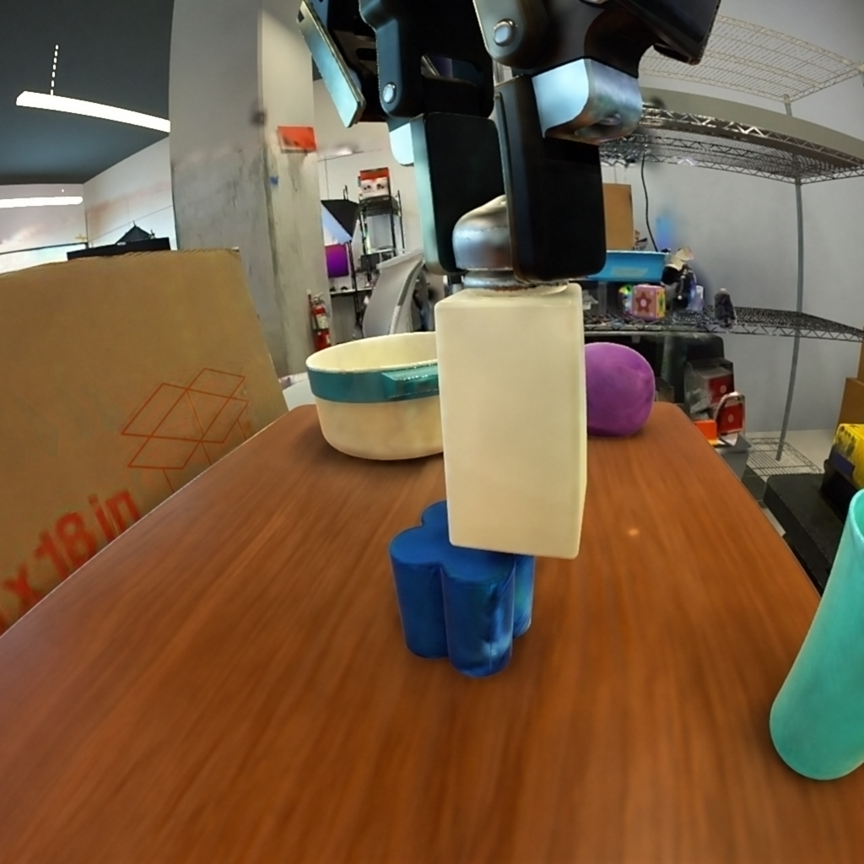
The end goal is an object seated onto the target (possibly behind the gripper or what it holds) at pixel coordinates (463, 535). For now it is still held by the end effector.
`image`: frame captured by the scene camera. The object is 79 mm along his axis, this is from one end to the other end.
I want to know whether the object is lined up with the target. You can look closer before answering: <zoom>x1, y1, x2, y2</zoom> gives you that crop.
<zoom>310, 200, 810, 700</zoom>
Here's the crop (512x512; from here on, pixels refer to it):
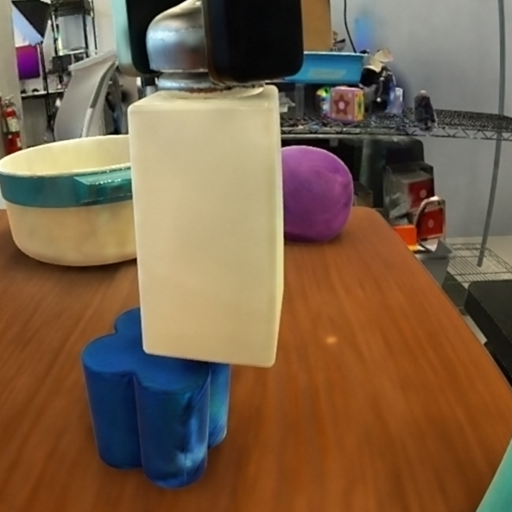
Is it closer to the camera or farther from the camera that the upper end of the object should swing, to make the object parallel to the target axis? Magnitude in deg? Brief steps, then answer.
If it were straight, the object would be seen about 58° from end-on
It's seen about 53° from end-on
Its upper end leans 58 - 53 = 5° closer to the camera, so its lower end points farther from the camera
Final answer: farther, 5 deg
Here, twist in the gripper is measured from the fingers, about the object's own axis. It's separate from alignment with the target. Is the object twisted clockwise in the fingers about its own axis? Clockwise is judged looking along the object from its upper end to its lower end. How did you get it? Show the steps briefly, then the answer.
Across its lower end, its midline runs from (162, 314) to (279, 325)
Square in the fingers, that would run from (180, 297) to (265, 347)
So it's rolled about 34° counterclockwise
Final answer: no
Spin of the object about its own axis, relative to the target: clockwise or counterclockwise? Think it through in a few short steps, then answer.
Across its lower end, its midline runs from (162, 314) to (279, 325)
Matched to the target, that would run from (166, 308) to (277, 332)
So it's rolled about 11° counterclockwise
Final answer: counterclockwise
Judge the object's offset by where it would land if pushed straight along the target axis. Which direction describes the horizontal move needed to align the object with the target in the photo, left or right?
Left
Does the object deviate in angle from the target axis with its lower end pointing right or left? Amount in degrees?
right, 1 deg
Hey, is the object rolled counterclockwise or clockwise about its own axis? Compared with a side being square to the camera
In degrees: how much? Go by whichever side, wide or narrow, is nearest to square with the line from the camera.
clockwise, 10 deg
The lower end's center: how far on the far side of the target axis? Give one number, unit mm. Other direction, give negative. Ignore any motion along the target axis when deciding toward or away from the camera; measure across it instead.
-3.0
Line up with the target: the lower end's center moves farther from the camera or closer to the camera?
farther
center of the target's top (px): (157, 342)
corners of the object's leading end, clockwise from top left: (178, 281), (283, 290), (273, 371), (142, 355)
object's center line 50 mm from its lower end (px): (214, 130)
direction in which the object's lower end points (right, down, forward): [0.11, 0.90, 0.43]
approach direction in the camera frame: [0.08, 0.93, 0.36]
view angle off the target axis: 55 deg
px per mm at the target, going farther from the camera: 2.0
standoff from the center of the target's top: 8.8 mm
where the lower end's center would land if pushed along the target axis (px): (219, 347)
